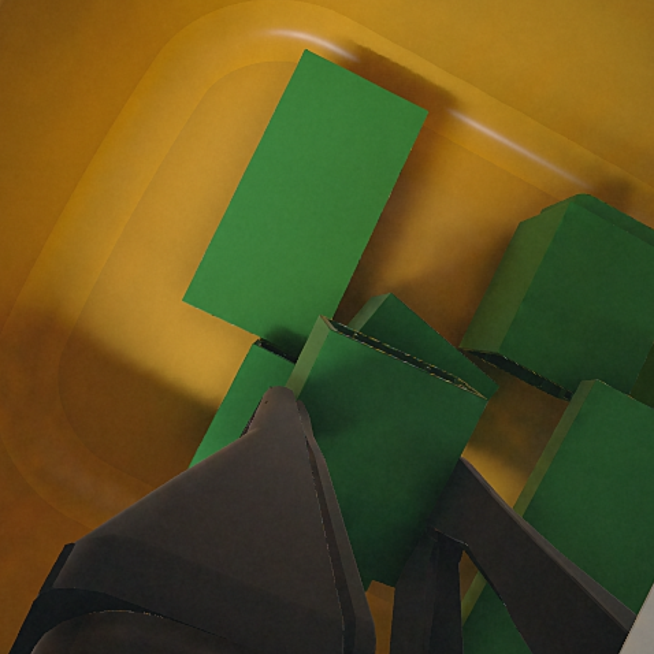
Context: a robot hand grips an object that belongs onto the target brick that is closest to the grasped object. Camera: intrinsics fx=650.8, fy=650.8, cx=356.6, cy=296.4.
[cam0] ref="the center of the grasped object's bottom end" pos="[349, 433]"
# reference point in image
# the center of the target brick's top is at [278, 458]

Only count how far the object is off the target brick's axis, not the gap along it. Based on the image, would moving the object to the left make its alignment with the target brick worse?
No

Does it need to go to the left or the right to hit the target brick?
left

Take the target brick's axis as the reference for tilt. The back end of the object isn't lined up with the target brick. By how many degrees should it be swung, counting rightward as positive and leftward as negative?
-4°

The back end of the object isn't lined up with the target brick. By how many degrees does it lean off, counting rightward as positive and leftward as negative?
+4°

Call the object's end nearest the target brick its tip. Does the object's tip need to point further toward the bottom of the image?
Yes

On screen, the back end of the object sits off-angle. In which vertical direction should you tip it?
Up

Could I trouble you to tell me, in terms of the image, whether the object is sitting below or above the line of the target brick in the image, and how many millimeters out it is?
Above, 7 mm

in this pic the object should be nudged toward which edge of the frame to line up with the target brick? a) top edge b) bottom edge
b

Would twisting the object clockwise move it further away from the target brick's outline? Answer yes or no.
No

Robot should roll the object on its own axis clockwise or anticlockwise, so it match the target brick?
clockwise
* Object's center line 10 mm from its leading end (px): [358, 451]
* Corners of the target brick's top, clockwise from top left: [252, 341], [387, 408], [305, 576], [164, 510]

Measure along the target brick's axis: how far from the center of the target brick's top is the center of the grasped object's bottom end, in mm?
Hard to tell when looking along the axis: probably 4 to 19 mm. A side view would settle it.
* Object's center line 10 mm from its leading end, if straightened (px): [355, 442]
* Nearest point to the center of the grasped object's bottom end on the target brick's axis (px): [278, 468]
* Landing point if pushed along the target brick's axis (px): [344, 425]
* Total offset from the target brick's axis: 15 mm
